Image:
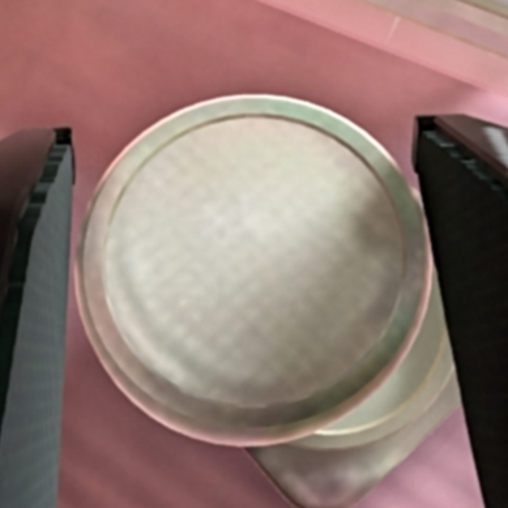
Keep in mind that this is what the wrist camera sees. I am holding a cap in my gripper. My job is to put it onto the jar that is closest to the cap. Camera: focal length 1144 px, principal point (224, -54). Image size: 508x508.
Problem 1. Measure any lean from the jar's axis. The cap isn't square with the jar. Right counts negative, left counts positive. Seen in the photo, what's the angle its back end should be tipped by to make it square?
4°
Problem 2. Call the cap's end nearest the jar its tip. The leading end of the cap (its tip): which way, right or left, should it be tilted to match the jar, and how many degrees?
Right, 4°
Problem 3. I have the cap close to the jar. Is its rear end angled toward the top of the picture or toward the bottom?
Top
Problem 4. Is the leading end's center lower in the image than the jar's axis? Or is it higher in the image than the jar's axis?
Higher
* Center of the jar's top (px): (332, 312)
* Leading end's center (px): (251, 271)
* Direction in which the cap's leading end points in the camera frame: [-0.04, 0.51, 0.86]
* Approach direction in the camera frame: [0.02, 0.30, 0.95]
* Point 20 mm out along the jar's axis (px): (348, 313)
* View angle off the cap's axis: 15 degrees
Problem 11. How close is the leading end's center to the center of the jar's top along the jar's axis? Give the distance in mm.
Unclear when looking along the axis: about 3 to 16 mm. A side view would settle it.
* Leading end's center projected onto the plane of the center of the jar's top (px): (251, 274)
